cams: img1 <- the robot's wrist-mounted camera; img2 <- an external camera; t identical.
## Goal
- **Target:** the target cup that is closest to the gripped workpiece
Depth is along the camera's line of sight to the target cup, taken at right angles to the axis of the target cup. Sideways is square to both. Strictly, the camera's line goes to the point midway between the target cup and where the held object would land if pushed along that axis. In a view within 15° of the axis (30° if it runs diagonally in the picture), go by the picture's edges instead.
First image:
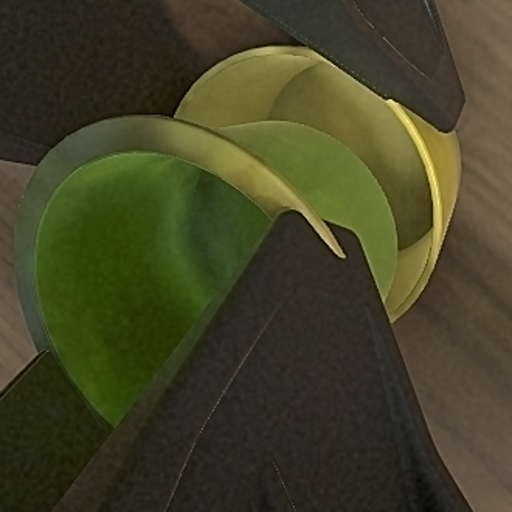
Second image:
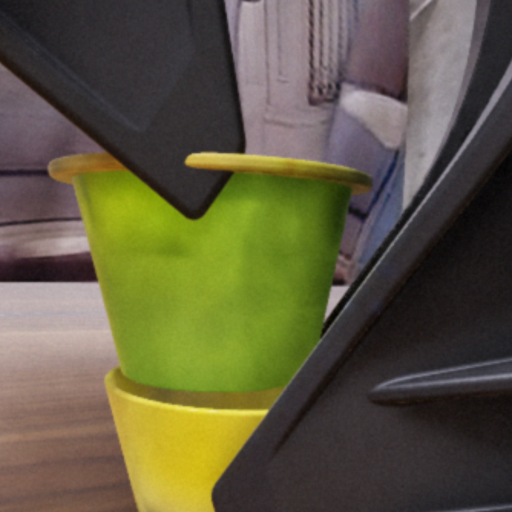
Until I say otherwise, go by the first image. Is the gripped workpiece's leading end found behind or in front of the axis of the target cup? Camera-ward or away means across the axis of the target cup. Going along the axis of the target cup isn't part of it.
Behind
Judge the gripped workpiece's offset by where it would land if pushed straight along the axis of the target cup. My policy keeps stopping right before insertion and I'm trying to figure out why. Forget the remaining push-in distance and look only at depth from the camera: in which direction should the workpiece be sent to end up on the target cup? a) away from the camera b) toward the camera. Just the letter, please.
b
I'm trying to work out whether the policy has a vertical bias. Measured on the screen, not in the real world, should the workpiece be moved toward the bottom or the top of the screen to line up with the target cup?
Top
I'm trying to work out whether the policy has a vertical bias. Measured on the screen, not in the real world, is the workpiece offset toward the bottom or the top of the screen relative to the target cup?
Bottom
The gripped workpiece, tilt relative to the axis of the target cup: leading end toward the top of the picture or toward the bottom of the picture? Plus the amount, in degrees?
1.1° up
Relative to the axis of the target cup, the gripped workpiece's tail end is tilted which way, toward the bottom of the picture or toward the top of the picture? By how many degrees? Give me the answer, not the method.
1.1° down
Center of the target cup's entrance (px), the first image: (290,203)
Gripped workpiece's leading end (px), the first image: (288,233)
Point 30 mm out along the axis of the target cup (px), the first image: (186,271)
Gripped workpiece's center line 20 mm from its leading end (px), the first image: (226,281)
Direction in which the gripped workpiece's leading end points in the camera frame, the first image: [0.52, -0.31, 0.80]
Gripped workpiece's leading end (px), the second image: (219,368)
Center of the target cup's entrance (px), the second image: (239,375)
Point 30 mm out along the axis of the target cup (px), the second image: (242,212)
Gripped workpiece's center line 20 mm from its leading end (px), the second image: (217,265)
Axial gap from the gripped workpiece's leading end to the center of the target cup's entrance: 0.0007 m
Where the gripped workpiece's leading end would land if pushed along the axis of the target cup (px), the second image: (219,371)
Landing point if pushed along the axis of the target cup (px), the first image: (290,232)
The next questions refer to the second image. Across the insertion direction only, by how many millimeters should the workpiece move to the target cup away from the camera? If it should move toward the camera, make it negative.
-3.2 mm
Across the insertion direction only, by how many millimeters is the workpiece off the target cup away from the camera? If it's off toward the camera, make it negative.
+3.2 mm
